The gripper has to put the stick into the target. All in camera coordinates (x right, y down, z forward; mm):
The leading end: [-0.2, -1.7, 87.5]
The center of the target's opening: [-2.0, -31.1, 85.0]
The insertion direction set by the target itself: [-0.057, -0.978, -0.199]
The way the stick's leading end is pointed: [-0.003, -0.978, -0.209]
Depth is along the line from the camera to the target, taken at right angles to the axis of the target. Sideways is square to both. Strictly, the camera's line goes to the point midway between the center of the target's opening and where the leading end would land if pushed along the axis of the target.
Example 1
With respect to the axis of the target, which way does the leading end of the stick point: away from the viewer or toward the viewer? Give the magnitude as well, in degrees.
toward, 1°
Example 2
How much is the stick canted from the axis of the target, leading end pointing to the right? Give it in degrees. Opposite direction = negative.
3
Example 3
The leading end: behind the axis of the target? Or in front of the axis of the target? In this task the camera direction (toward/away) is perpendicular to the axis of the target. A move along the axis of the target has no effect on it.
in front
